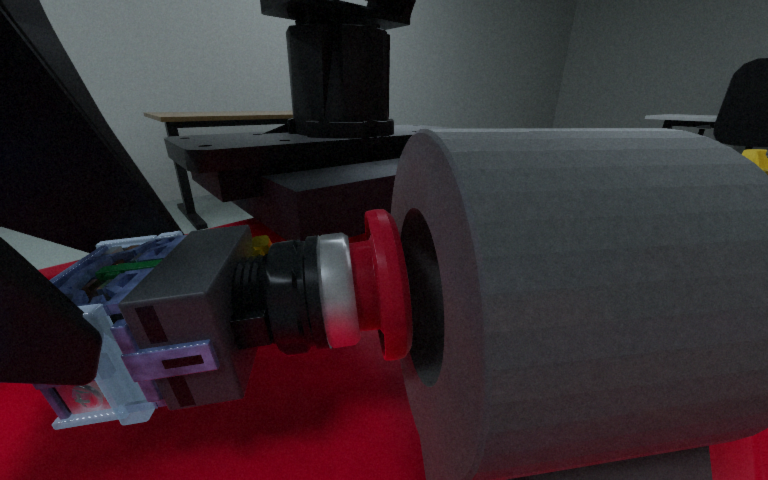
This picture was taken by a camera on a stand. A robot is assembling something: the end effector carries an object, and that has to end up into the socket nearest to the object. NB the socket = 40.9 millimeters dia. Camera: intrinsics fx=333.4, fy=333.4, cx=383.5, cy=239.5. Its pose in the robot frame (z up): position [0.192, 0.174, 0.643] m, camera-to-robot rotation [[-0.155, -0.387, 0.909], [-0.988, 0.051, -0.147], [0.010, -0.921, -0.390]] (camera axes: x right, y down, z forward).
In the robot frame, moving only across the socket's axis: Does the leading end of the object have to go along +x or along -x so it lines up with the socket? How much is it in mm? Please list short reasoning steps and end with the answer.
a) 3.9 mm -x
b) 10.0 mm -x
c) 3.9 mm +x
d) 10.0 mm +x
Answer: Move down in the image ≈ 3.7 mm, along [-0.52, 0.00, -0.85]
Move farther from the camera ≈ -9.5 mm, along [0.85, 0.00, -0.52]
x: 3.7 × -0.52 + -9.5 × 0.85 = -10.0 mm
So: b
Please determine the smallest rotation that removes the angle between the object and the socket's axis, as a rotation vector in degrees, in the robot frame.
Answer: [5, 0, 1]
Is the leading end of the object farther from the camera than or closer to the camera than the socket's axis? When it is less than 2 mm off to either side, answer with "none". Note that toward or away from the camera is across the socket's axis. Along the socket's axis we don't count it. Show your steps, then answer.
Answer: Leading end at (403, 280), socket at (416, 293)
Gap along the axis ≈ 0.9 mm
Pushed straight in, it lands at (406, 279)
Its miss has a component of 8.1 px farther from the camera
Scale that way ≈ 0.86 px/mm
Offset = 8.1 / 0.86 = 9.4 mm
So: farther
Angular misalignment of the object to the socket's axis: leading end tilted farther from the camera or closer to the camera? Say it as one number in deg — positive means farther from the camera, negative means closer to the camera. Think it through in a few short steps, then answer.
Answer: Leading end at (403, 280)
50 mm back along its center line: (209, 306)
If it were straight, that would be at (204, 294)
The difference has a component of 4.5 px farther from the camera
At about 1.54 px/mm, that's 4.5 / 1.54 = 2.9 mm
Its rear end leans asin(2.9 / 50) = 3° that way, so its leading end points closer to the camera
So: -3
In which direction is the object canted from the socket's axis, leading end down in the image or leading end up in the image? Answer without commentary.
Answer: up
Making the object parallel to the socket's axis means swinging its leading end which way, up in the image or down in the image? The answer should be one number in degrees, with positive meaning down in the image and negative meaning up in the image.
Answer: +4
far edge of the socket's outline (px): (400, 293)
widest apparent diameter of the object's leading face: 135 px
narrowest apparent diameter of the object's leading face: 19 px
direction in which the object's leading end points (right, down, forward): [0.99, -0.12, 0.10]
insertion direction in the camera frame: [0.99, -0.05, 0.15]
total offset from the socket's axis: 10.2 mm
